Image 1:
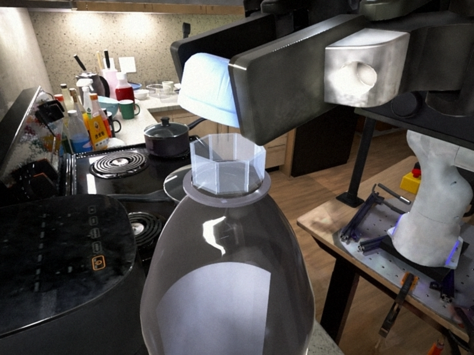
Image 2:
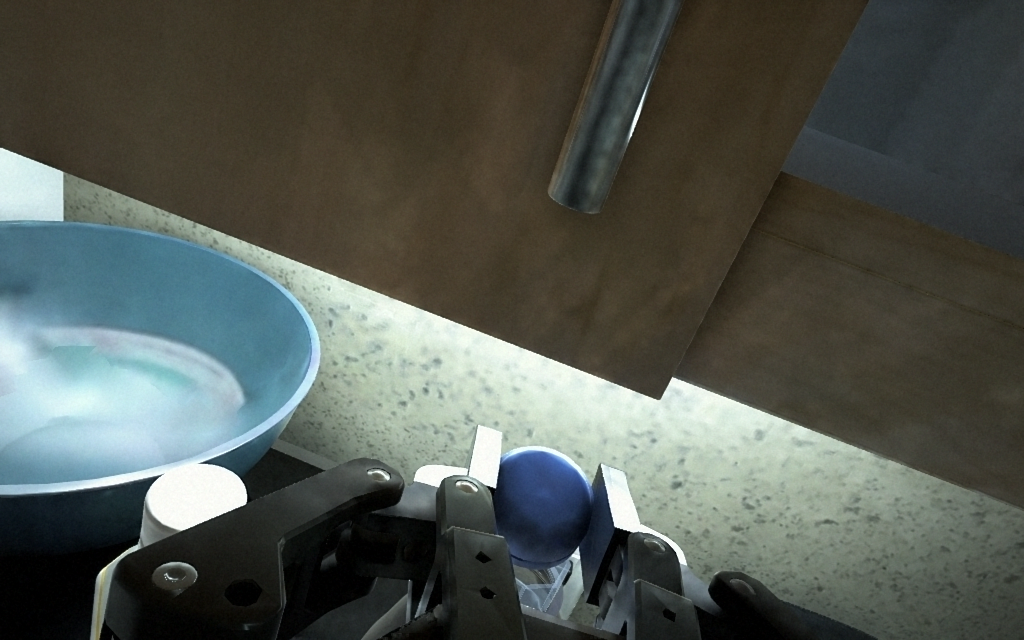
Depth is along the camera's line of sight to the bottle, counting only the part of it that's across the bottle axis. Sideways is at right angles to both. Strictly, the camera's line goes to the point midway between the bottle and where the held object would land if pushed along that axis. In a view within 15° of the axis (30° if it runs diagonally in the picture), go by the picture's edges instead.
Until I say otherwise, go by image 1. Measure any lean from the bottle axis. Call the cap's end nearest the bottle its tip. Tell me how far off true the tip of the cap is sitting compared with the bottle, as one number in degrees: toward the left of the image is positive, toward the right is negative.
15°
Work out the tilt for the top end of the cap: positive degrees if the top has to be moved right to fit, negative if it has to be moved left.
-15°
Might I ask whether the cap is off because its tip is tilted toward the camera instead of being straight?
Yes
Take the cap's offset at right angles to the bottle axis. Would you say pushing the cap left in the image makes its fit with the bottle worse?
No
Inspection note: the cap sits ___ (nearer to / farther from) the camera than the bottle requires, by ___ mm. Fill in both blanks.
Nearer to, 3.5 mm
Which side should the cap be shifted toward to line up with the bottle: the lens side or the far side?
the far side
